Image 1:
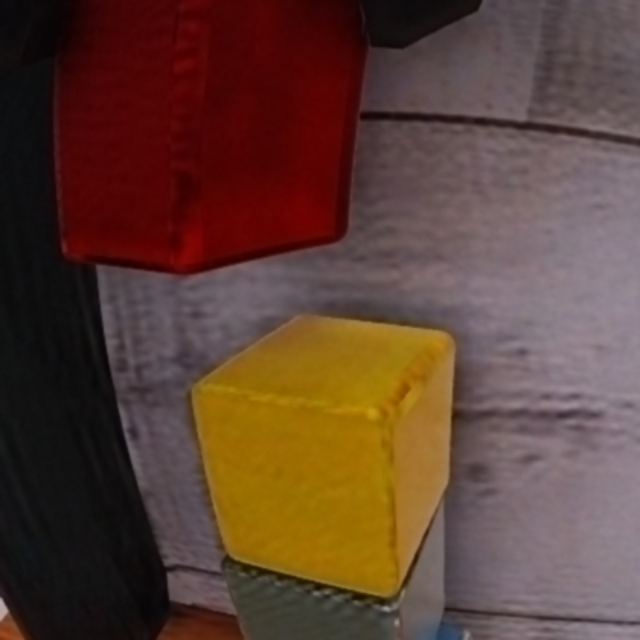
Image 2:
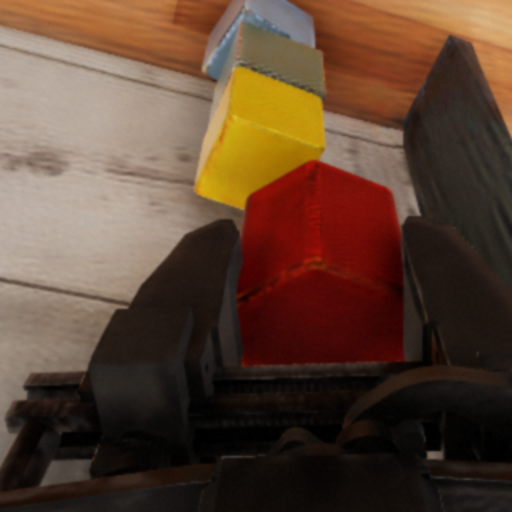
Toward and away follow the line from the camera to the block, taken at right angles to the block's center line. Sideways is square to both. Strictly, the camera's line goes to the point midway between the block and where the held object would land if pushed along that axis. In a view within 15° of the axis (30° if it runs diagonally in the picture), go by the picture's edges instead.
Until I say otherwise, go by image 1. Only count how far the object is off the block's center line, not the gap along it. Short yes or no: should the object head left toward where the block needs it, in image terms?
No

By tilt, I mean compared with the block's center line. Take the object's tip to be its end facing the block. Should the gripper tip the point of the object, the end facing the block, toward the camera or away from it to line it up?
Toward the camera
